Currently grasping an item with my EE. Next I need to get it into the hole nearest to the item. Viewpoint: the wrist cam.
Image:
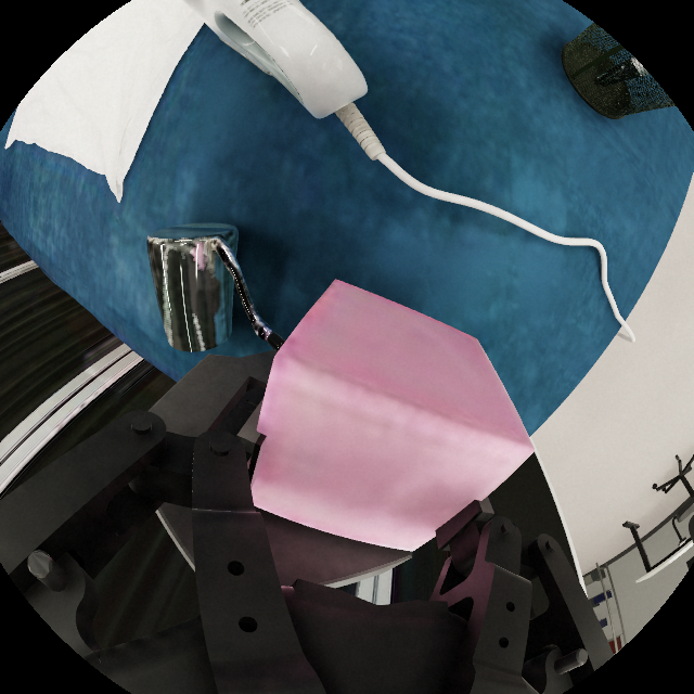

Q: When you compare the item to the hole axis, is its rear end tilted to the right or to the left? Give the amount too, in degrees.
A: 0 degrees
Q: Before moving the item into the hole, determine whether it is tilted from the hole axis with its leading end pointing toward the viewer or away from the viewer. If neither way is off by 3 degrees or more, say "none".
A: none
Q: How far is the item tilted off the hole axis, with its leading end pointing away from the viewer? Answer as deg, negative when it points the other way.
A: 0
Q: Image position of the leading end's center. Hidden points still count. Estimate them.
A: (344, 467)
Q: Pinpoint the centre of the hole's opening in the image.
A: (287, 444)
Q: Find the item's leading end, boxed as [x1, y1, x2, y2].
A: [242, 395, 412, 552]
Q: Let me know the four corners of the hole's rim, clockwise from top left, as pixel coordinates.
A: (249, 375), (365, 423), (347, 535), (181, 466)
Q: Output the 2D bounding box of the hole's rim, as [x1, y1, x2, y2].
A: [181, 375, 365, 535]
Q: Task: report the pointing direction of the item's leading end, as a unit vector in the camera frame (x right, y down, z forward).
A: [-0.34, 0.81, 0.47]
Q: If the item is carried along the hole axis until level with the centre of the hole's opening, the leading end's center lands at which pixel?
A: (342, 470)
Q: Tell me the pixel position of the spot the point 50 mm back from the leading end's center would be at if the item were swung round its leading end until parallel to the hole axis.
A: (394, 387)
